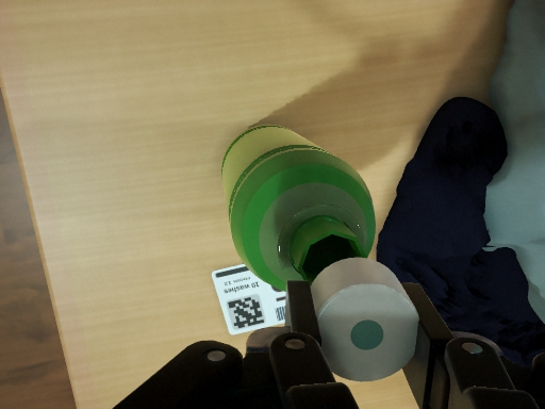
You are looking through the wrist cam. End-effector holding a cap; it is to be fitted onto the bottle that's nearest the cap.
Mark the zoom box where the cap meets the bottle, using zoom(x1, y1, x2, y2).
zoom(250, 199, 460, 409)
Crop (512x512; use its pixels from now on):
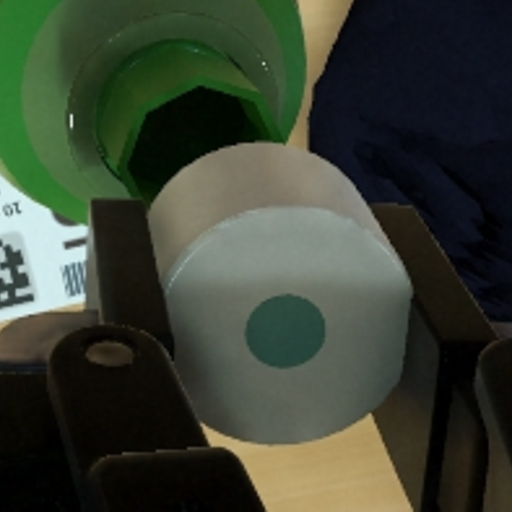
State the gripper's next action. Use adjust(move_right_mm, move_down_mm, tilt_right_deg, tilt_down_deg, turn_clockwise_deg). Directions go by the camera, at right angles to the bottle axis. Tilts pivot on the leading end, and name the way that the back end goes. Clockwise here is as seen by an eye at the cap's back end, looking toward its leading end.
adjust(-1.9, -4.9, 6, -2, 0)
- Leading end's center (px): [255, 250]
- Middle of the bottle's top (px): [202, 159]
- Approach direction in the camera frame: [-0.12, -0.22, 0.97]
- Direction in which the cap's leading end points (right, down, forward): [-0.02, -0.26, 0.96]
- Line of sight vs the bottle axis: 23 deg
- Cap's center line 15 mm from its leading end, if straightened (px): [290, 302]
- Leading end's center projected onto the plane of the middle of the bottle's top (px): [214, 191]
